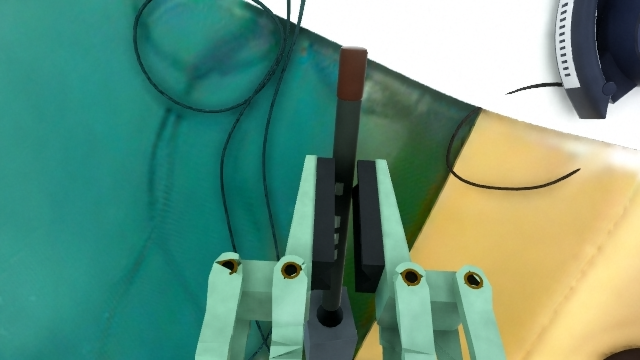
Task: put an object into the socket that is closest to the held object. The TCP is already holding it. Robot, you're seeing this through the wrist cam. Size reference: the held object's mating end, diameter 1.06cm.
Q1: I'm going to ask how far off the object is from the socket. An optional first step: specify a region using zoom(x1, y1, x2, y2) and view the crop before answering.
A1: zoom(290, 250, 390, 350)
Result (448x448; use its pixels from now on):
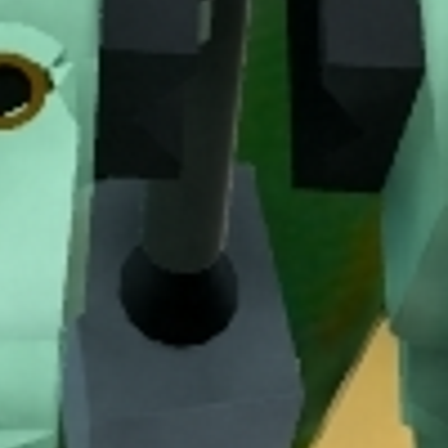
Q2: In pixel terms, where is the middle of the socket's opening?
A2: (179, 287)
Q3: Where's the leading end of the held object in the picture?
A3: (181, 246)
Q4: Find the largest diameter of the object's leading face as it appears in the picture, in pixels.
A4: 84
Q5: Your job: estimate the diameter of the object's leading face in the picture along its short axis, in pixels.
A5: 63
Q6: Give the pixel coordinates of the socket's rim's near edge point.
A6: (170, 346)
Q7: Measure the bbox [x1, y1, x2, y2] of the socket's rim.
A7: [118, 231, 239, 347]
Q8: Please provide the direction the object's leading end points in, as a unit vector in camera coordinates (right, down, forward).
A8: [-0.05, 0.89, 0.45]
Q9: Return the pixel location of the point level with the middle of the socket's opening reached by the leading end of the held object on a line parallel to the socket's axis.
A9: (177, 275)
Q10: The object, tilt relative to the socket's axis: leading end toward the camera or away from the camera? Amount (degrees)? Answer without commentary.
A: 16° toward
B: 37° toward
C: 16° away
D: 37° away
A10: A
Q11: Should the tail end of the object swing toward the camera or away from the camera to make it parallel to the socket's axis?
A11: Toward
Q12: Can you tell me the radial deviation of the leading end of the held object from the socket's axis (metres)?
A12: 0.0016
